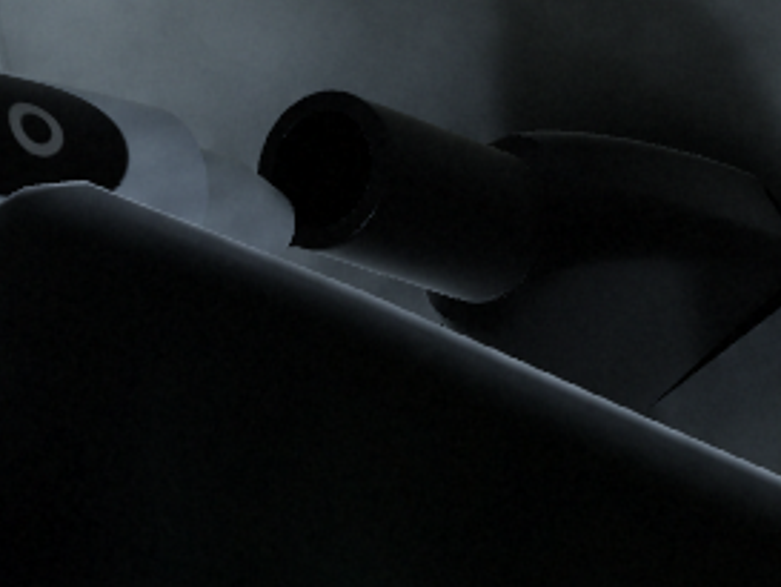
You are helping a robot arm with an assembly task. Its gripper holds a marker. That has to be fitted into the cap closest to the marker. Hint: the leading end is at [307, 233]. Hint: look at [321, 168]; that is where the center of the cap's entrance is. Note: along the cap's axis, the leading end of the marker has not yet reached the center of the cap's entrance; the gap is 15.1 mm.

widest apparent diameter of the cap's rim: 119 px
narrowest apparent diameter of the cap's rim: 95 px
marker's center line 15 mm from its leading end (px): [144, 199]
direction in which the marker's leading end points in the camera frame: [0.68, 0.23, 0.70]
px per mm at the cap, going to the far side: 12.9
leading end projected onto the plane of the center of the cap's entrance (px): [456, 281]
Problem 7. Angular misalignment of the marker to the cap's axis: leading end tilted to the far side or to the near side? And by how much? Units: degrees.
1° to the far side
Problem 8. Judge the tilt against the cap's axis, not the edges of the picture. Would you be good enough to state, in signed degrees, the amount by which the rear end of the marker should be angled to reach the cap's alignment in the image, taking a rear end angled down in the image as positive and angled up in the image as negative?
-4°
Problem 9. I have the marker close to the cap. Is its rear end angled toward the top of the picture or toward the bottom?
Bottom
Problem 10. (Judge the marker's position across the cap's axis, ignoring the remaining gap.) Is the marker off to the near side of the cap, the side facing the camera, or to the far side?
near
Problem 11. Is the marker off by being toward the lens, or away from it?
Toward the lens, 12.1 mm.
